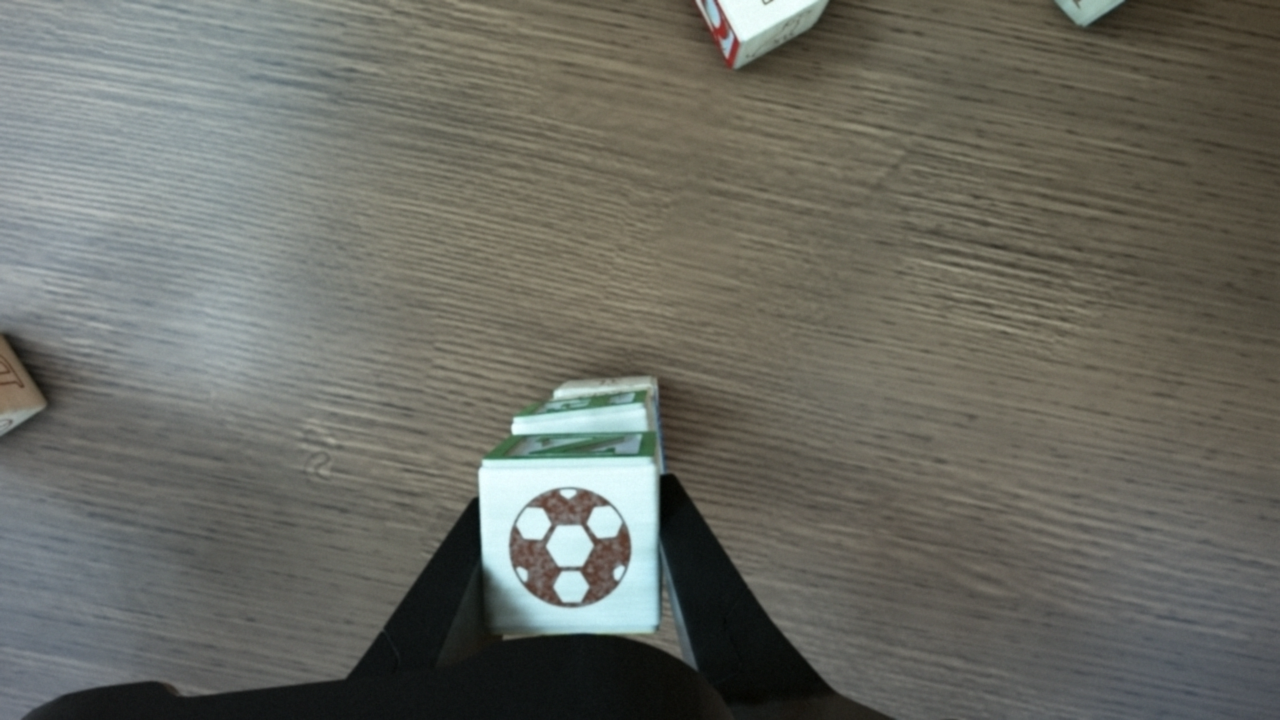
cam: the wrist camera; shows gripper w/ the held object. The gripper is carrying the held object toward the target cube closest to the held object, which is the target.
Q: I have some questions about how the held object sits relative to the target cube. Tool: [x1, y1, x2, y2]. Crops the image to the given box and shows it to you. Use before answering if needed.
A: [480, 370, 780, 670]
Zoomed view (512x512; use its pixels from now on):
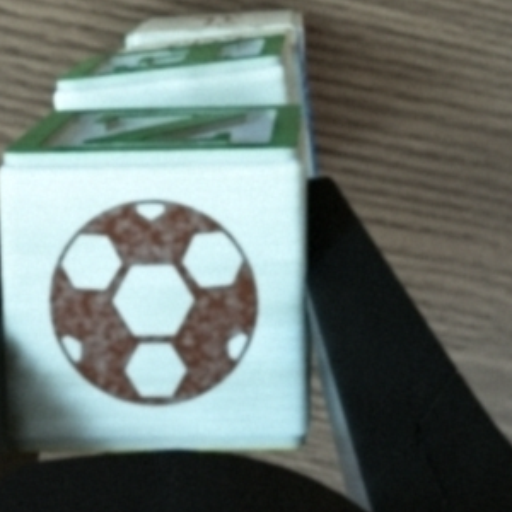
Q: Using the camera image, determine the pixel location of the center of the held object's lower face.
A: [182, 232]
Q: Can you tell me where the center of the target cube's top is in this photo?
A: [182, 184]
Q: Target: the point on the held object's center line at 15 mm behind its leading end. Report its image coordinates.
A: [169, 264]
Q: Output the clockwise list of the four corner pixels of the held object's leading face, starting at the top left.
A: [51, 108], [306, 103], [312, 355], [60, 358]
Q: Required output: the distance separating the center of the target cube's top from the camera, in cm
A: 18.9 cm
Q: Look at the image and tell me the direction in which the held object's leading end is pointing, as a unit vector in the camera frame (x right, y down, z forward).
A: [0.04, -0.06, 1.00]
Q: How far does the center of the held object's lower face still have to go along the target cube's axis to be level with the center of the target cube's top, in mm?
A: Unclear when looking along the axis: probably 0 to 20 mm. A look from the side would settle it.
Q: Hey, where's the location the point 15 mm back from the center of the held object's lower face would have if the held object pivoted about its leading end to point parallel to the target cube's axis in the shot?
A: [171, 264]
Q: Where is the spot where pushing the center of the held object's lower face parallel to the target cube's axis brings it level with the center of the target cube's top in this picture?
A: [191, 206]
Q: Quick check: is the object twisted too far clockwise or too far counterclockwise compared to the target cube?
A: clockwise
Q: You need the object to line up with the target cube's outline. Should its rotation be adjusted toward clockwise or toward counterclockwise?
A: It should be adjusted toward counterclockwise.
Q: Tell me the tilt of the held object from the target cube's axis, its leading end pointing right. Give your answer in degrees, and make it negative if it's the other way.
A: +1
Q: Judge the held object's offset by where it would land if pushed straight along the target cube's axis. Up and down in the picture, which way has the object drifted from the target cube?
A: Down
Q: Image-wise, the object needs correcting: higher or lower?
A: Higher
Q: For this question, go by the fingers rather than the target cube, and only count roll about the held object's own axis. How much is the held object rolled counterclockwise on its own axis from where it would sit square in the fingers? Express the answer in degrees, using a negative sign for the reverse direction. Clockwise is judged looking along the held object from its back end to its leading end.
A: -6
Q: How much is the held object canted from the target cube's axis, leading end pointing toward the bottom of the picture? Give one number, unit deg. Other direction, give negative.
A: 0
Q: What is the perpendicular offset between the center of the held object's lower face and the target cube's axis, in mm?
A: 3 mm
